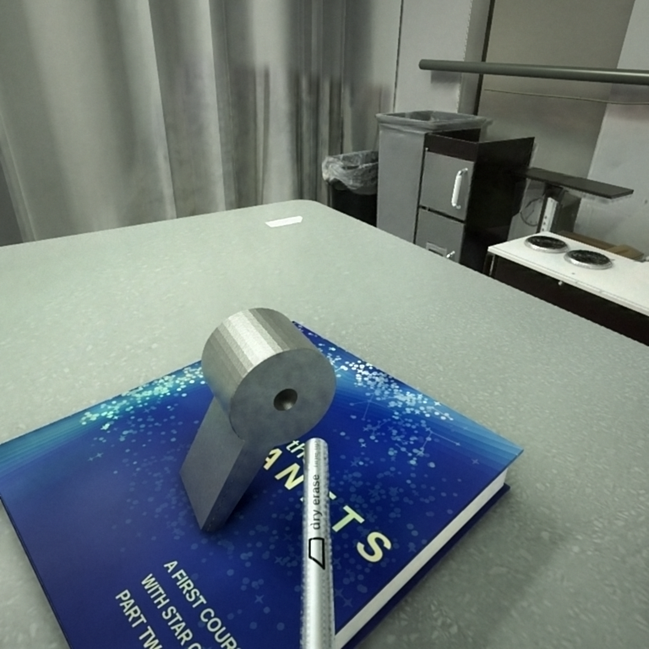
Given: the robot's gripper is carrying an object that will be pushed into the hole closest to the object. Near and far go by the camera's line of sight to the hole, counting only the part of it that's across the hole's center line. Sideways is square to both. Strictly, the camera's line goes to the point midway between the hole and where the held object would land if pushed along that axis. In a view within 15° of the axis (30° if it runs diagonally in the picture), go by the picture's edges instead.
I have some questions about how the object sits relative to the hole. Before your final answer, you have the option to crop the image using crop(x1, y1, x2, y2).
crop(240, 350, 410, 520)
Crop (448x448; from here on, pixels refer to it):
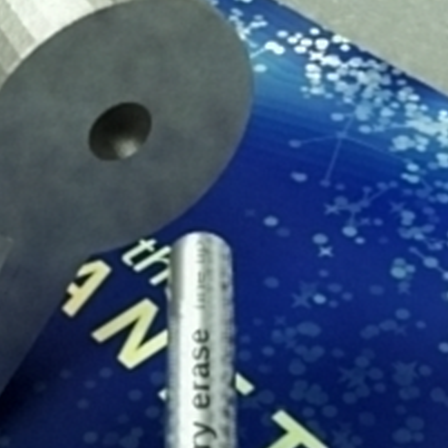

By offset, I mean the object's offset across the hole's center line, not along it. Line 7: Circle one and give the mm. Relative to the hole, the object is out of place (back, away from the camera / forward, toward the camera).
Back, away from the camera, 5.0 mm

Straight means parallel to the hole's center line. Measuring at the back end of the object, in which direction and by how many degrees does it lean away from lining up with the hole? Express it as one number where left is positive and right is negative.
+24°
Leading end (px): (199, 253)
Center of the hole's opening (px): (120, 131)
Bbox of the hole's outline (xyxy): [88, 101, 151, 160]
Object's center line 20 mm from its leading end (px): (200, 352)
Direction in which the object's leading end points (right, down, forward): [-0.02, -0.50, 0.87]
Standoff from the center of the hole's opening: 27.5 mm
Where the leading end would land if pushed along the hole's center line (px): (126, 153)
